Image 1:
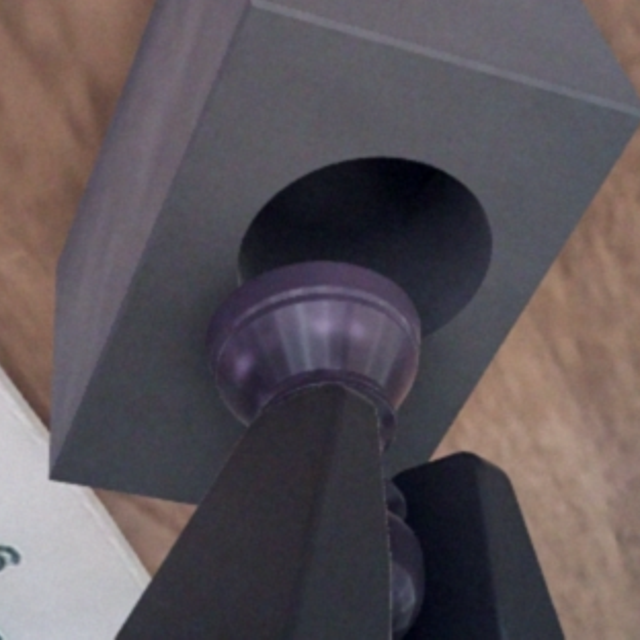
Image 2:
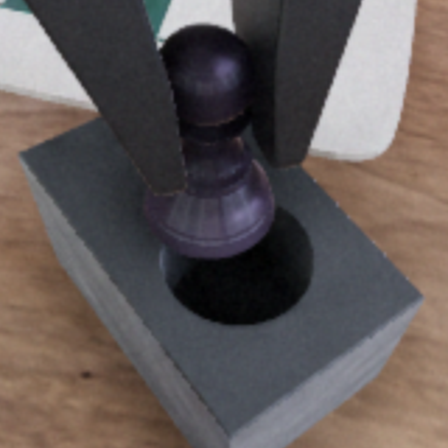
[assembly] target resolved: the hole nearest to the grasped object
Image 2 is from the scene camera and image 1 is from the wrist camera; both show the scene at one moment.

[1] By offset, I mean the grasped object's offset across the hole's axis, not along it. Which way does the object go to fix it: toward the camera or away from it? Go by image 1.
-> Toward the camera, 7.3 mm.
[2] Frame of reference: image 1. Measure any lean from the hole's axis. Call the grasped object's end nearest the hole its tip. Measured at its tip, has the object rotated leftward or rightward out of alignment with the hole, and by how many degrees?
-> Rightward, 2°
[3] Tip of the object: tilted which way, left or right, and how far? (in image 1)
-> 2° to the right
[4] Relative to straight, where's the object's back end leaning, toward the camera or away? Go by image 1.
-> It's leaning away from the camera.
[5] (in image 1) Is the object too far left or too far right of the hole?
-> left
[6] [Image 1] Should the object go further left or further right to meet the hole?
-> right
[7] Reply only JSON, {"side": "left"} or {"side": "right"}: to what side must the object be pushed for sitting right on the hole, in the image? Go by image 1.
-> {"side": "right"}
